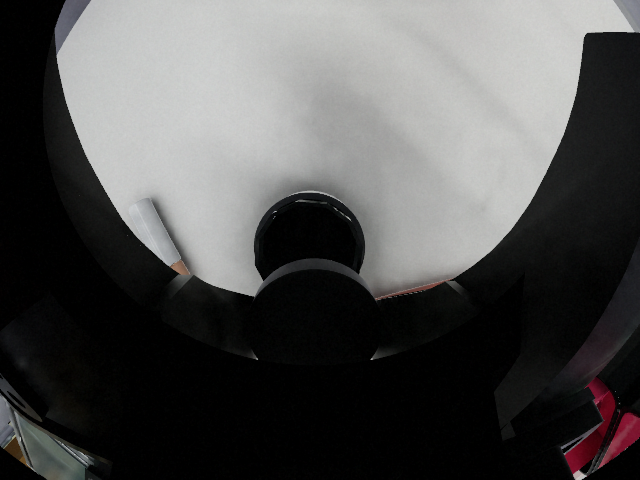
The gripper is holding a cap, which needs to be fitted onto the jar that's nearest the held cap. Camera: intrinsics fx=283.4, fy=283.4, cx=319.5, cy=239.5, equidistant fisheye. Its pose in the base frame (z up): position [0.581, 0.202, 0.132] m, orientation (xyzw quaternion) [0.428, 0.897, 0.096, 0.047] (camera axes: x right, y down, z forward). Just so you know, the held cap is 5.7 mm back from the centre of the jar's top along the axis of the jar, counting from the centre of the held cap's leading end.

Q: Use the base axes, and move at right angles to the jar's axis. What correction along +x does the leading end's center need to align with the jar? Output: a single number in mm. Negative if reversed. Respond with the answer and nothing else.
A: -15.9

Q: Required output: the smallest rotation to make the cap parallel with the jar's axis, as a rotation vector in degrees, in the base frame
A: [2, 0, 0]

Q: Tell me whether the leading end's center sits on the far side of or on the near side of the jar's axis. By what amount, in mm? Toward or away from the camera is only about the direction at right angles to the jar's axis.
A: Far side, 22.1 mm

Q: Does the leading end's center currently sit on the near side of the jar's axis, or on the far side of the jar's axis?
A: Far side

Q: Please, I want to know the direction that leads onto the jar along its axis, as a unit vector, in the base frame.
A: [0.00, 0.00, -1.00]

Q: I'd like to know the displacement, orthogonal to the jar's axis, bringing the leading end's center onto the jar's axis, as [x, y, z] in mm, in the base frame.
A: [-15.9, -15.9, 0.0]

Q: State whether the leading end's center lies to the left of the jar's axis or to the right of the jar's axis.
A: Right
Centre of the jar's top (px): x=308, y=256
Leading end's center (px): x=314, y=317
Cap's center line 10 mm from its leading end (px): x=314, y=330
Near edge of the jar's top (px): x=312, y=201
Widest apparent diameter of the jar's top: 109 px
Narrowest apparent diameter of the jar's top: 103 px
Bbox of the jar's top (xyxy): [254, 202, 361, 305]
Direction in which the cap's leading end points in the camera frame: [-0.02, -0.23, 0.97]
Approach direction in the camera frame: [0.00, -0.21, 0.98]
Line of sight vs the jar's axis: 16°
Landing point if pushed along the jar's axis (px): x=314, y=310
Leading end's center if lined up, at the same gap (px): x=307, y=261
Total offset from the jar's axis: 22.5 mm
